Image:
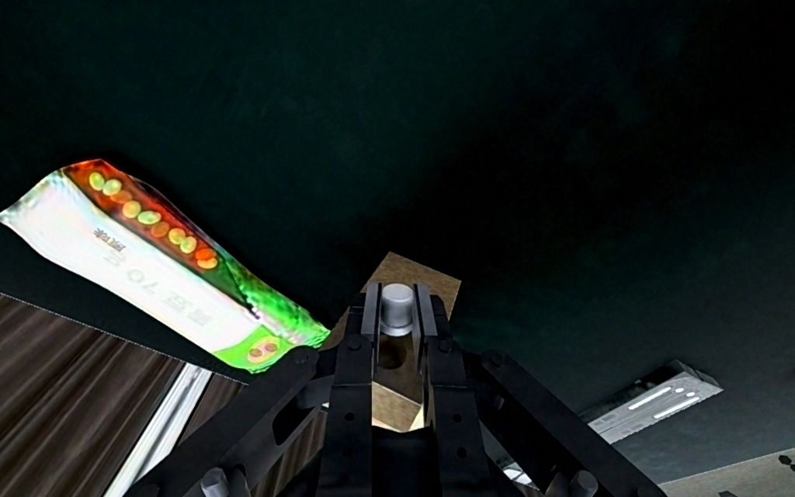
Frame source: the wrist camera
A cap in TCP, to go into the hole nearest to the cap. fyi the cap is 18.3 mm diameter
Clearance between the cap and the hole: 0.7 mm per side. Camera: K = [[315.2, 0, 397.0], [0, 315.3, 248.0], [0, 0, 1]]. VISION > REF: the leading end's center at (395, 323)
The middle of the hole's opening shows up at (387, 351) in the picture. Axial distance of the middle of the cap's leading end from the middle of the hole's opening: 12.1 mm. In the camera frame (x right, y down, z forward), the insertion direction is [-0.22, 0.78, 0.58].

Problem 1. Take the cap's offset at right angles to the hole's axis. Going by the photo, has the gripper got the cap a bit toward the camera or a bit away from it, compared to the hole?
A bit away from the camera, 7.7 mm.
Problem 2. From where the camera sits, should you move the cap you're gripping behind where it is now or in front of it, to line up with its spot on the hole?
In front
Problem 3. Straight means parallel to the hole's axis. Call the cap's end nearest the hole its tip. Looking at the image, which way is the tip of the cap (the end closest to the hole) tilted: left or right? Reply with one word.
right
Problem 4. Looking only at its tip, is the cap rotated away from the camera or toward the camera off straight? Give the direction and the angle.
Toward the camera, 8.1°
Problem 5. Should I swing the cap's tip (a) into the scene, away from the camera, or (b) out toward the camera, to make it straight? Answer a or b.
a
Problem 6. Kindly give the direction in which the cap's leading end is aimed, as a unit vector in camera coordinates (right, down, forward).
[-0.07, 0.90, 0.44]
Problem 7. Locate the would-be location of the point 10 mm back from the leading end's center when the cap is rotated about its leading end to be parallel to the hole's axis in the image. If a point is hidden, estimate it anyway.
(399, 310)
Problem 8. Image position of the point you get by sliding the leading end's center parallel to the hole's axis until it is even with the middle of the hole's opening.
(390, 338)
